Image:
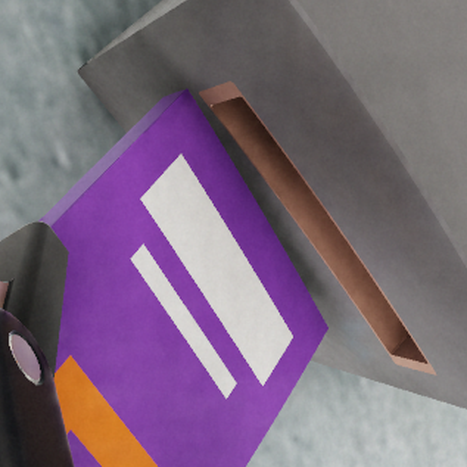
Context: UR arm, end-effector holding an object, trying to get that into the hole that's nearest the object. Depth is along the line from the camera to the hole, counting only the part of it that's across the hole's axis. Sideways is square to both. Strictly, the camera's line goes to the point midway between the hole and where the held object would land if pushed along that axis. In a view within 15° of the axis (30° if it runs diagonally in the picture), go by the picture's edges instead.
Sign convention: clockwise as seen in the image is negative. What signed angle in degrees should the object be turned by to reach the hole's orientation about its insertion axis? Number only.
7

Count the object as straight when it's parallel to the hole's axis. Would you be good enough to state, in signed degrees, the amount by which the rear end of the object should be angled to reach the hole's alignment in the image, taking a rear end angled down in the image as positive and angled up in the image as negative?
-7°

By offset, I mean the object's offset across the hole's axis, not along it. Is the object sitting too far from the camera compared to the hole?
Yes

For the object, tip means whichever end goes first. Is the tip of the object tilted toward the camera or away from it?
away

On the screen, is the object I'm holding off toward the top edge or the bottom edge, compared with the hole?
top
